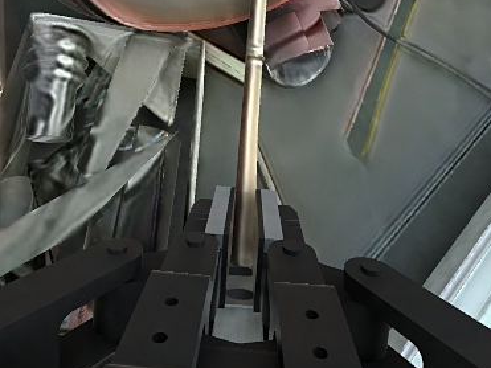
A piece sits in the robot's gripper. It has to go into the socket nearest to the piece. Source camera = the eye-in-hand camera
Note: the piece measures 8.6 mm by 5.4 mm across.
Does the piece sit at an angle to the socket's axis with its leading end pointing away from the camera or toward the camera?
Toward
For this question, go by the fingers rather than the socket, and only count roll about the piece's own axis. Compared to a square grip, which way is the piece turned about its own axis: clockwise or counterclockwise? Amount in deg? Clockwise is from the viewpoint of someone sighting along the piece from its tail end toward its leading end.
Counterclockwise, 7°
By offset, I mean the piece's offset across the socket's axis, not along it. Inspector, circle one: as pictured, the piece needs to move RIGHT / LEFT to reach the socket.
Left
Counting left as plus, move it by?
2 mm
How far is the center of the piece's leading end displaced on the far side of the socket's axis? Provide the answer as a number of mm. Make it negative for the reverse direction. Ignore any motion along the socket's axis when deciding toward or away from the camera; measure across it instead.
-2
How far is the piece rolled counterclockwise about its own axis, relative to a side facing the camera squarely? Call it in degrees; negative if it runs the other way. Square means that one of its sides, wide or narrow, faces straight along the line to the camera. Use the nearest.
7
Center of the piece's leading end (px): (241, 265)
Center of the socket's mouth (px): (236, 271)
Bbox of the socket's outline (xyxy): [219, 266, 254, 275]
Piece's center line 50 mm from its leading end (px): (250, 122)
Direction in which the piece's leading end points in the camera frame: [-0.07, 0.98, -0.17]
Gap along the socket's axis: 3 mm
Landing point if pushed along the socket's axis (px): (241, 273)
